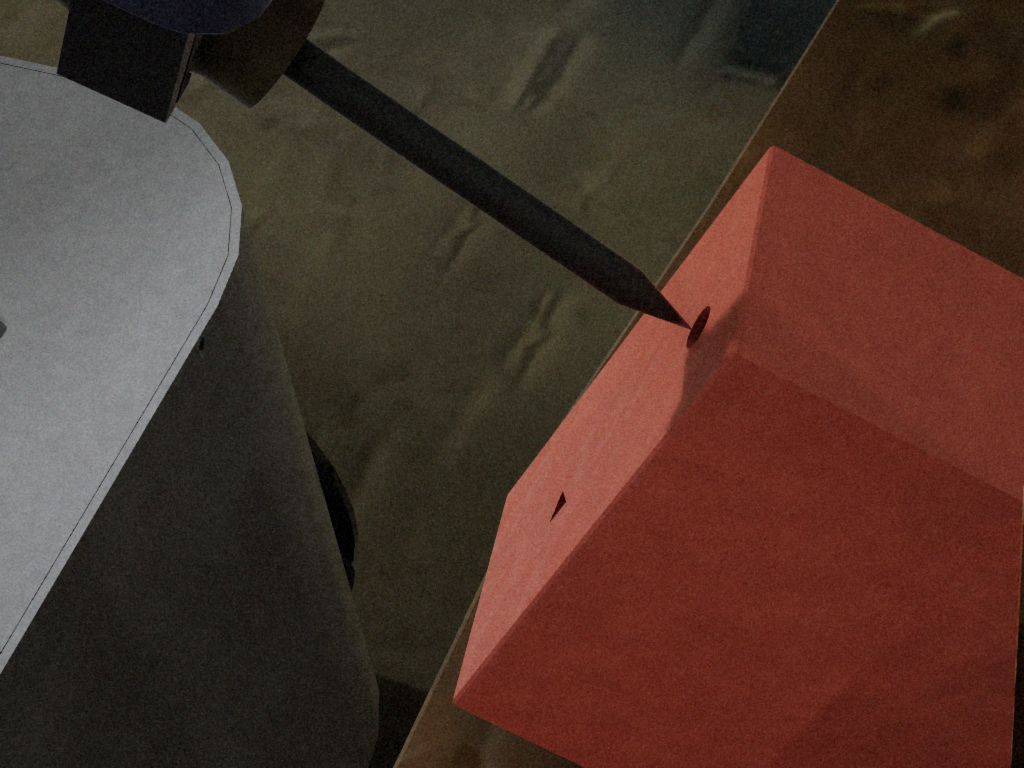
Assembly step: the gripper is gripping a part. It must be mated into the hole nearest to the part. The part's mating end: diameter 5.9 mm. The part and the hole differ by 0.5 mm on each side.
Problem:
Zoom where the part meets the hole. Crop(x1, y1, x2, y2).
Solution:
crop(530, 190, 740, 400)
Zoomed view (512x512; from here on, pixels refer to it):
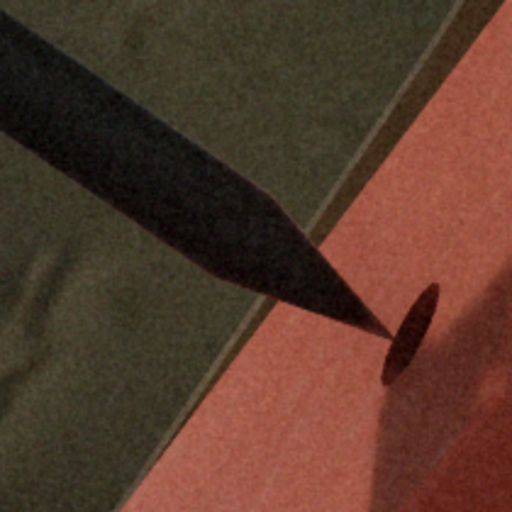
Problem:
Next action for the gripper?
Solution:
Swing the part's back end 7° down in the image and 7° farther from the camera, pivoting on its leading end. Shift the part 1 mm up in the image. Then slide it straight in.
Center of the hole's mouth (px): (410, 334)
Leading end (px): (399, 343)
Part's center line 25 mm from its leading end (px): (64, 114)
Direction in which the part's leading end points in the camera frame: [0.80, 0.53, 0.29]
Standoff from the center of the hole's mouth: 0 mm
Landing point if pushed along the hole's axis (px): (405, 346)
